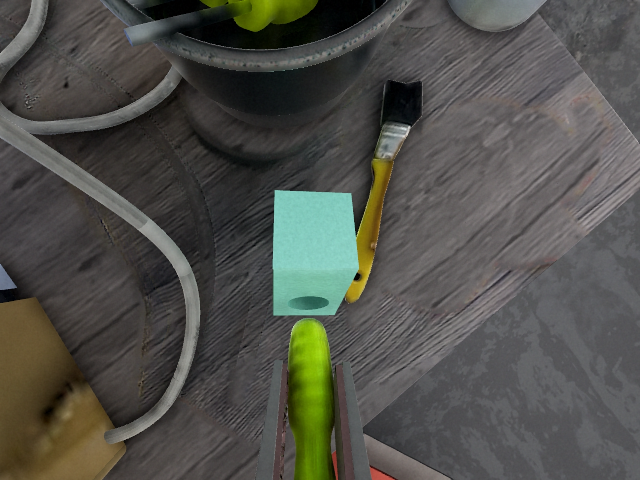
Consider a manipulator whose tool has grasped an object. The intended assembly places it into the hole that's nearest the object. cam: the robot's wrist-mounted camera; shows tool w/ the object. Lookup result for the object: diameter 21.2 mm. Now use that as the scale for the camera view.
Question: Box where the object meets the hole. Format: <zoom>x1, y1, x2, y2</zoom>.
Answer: <zoom>150, 240, 390, 480</zoom>
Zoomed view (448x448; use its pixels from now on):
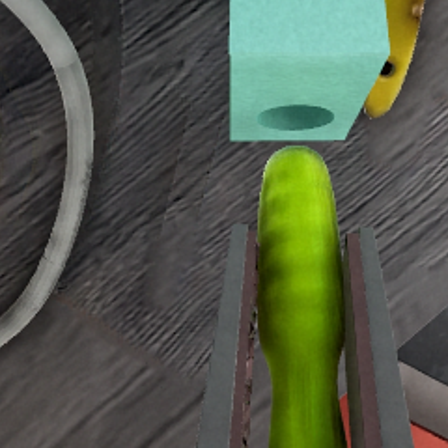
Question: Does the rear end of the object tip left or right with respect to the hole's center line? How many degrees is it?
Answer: 1° right
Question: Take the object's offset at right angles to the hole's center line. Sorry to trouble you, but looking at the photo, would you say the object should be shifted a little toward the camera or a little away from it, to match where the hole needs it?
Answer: away
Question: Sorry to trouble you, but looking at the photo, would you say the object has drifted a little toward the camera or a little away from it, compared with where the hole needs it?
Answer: toward
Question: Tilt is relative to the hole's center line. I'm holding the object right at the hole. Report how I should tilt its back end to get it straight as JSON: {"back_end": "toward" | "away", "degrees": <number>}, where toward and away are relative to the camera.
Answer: {"back_end": "away", "degrees": 15}
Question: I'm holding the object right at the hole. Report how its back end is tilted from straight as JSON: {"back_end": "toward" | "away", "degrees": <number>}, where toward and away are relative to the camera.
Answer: {"back_end": "toward", "degrees": 15}
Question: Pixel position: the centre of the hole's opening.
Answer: [295, 118]
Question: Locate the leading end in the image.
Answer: [294, 153]
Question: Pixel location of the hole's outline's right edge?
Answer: [334, 117]
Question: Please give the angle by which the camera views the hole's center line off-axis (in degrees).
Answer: 72
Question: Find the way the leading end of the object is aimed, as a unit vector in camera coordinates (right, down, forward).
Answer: [-0.06, -0.72, 0.69]
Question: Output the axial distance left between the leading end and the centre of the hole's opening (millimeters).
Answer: 11.2
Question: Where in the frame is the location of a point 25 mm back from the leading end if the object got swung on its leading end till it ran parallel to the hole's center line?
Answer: [297, 248]
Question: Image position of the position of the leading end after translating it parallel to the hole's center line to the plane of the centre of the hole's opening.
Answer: [293, 115]
